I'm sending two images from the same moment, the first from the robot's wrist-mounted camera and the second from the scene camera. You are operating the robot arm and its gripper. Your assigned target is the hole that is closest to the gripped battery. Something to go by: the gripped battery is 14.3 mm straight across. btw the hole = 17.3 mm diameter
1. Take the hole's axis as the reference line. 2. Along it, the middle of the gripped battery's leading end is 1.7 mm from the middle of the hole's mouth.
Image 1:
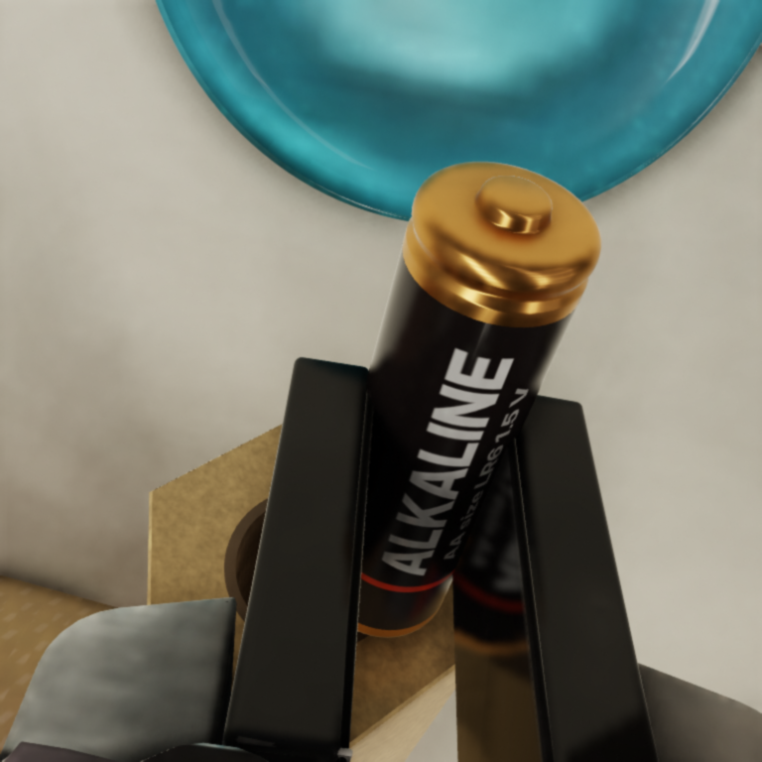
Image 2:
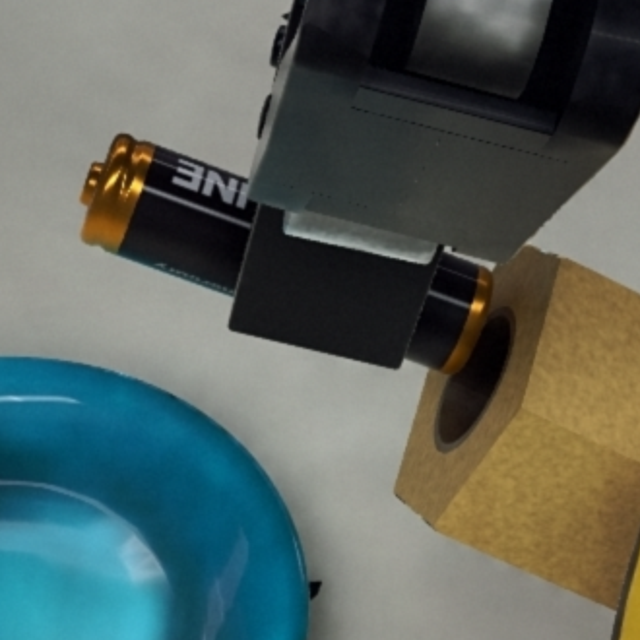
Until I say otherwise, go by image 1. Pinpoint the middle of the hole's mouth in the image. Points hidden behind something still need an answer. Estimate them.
(313, 565)
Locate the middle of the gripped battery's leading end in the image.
(379, 582)
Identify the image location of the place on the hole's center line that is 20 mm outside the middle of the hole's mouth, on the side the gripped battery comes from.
(337, 471)
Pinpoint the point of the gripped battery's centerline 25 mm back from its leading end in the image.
(433, 430)
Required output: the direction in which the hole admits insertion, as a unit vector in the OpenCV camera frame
[-0.17, 0.60, 0.79]
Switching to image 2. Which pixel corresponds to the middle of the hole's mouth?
(473, 379)
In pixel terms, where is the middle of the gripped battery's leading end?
(474, 323)
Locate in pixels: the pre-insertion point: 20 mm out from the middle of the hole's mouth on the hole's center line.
(329, 311)
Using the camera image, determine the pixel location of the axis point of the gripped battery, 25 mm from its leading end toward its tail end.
(283, 254)
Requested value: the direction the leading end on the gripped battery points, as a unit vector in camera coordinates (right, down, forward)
[0.92, 0.33, 0.18]
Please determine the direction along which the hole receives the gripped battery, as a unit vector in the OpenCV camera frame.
[0.87, 0.40, 0.29]
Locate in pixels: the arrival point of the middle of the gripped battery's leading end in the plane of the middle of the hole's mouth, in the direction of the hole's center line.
(485, 329)
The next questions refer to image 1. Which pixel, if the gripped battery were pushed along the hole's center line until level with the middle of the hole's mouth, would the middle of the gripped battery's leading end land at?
(377, 588)
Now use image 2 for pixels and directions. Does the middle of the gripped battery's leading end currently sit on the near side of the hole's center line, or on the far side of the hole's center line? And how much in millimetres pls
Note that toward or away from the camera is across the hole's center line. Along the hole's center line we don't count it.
4 mm to the far side
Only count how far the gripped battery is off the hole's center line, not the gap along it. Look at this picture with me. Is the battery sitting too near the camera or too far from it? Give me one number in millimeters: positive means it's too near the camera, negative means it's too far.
-4 mm
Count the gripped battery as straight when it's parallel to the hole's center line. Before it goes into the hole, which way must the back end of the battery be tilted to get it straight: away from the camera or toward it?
The back end must be tilted 6.2° toward the camera.
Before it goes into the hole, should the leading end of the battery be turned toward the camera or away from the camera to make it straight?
away
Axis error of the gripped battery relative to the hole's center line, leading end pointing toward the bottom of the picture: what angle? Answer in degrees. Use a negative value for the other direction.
-5.1
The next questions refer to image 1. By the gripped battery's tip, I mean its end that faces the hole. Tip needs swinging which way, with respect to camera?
Away from the camera.
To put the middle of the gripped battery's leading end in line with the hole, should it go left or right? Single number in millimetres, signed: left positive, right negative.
7
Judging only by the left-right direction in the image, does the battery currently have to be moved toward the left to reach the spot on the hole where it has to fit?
Yes
